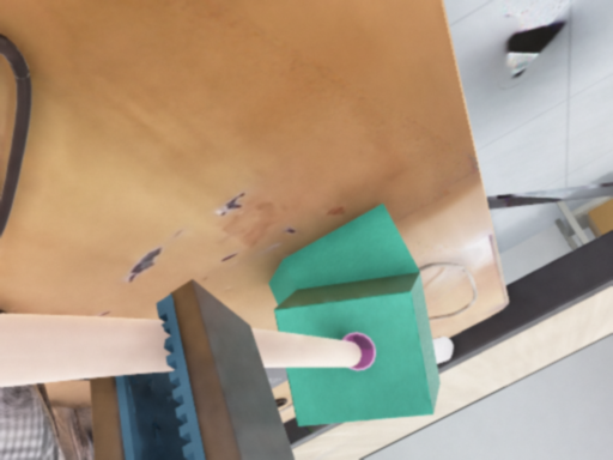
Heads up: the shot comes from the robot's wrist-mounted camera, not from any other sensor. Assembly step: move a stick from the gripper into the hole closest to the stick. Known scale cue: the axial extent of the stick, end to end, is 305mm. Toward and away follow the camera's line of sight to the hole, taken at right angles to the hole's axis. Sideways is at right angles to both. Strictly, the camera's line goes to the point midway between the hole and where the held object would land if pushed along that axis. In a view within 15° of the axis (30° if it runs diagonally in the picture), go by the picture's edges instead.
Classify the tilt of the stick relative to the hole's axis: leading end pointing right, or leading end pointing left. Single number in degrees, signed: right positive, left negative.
11
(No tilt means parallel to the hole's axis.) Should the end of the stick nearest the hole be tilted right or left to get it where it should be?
left
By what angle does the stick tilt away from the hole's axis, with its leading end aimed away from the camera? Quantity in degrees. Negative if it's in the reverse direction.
14
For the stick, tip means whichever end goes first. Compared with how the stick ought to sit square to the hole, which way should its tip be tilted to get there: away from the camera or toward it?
Toward it
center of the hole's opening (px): (357, 351)
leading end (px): (349, 354)
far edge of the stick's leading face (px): (341, 364)
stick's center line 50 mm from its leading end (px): (315, 355)
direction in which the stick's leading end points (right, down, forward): [0.30, 0.15, 0.94]
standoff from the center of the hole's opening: 3.8 mm
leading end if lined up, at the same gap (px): (355, 354)
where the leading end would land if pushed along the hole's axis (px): (350, 351)
